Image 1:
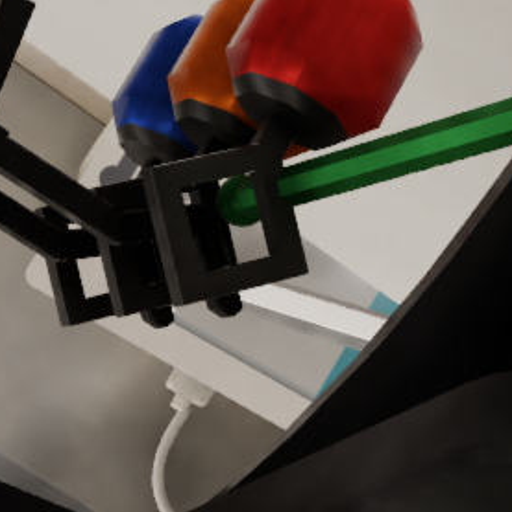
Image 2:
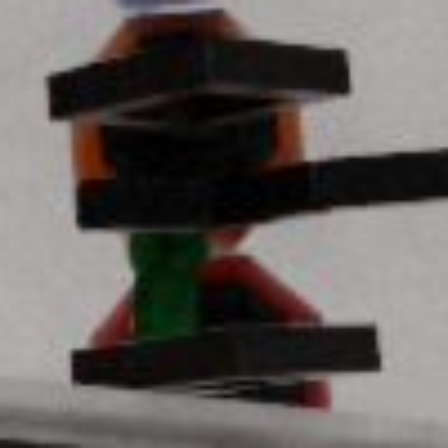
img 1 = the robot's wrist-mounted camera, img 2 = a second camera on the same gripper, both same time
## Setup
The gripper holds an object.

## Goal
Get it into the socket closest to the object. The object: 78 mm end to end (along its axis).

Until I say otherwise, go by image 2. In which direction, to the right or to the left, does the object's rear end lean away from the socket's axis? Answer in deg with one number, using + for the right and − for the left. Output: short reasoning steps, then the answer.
Leading end at (171, 206)
10 mm back along its center line: (160, 361)
If it were straight, that would be at (186, 362)
The difference has a component of 25.5 px to the left
At about 15.7 px/mm, that's 25.5 / 15.7 = 1.6 mm
Its rear end leans asin(1.6 / 10) = 9° that way, so its leading end points to the right
So: -9
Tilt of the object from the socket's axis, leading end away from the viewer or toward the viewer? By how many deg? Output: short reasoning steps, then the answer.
If it were straight, the object would be seen about 83° from end-on
It's seen about 93° from end-on
Its rear end leans 93 - 83 = 10° away from the viewer, so its leading end points toward the viewer
So: Toward, 10°
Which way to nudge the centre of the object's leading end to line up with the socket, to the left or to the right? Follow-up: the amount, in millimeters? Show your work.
Leading end at (171, 206), socket at (200, 107)
Gap along the axis ≈ 5.5 mm
Pushed straight in, it lands at (163, 122)
Its miss has a component of 38.6 px to the left
Scale that way ≈ 15.76 px/mm
Offset = 38.6 / 15.76 = 2.4 mm
So: Right, 2.4 mm
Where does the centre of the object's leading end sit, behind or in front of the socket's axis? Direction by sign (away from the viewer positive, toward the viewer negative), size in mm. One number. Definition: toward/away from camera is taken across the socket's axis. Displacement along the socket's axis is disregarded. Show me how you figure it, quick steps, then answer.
Image 2: leading end at (171, 206), socket at (200, 107)
Image 1: leading end at (227, 205), socket at (170, 237)
Let g be the gap along the axis, d the offset away from image 2's camera, and s the offset to the right in image 2
s ≈ -2.4 mm
In image 2 it looks 6.1 mm out along the axis: 0.99 g + 0.15 d = 6.1
In image 1 it looks -1.7 mm across the axis (down is positive): -0.73 d - 0.68 s = -1.7
Solving: g = 5.5 mm, d = 4.6 mm
So: 4.6
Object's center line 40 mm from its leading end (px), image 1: (481, 130)
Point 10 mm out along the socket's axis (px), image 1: (204, 227)
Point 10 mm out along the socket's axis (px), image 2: (216, 267)
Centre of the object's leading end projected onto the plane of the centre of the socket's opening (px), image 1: (208, 210)
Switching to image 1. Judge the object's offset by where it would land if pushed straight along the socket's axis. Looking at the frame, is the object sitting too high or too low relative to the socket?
Too high
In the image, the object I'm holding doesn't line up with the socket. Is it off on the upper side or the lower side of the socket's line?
upper
